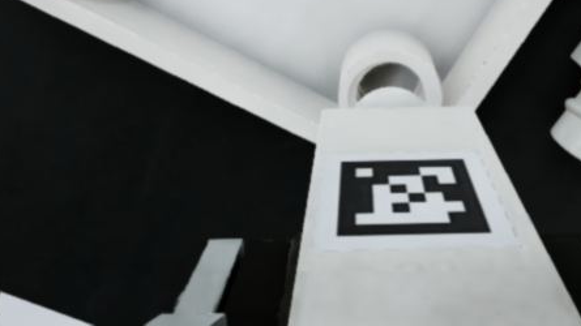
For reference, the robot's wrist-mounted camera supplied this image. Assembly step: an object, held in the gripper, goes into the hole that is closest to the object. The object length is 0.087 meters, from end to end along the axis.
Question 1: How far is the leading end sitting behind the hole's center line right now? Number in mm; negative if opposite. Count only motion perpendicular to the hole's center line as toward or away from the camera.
-6
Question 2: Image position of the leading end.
(389, 122)
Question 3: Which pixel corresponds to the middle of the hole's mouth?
(387, 97)
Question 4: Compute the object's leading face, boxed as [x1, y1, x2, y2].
[350, 85, 429, 157]
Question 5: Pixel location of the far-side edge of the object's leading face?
(393, 157)
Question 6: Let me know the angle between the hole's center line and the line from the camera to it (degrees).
23
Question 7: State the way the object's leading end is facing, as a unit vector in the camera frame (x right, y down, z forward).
[-0.02, -0.36, 0.93]
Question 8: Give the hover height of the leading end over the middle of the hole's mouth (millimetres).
30
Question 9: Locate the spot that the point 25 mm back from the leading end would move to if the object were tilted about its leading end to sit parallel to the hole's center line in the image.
(394, 173)
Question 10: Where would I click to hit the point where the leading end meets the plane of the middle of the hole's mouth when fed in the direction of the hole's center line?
(385, 80)
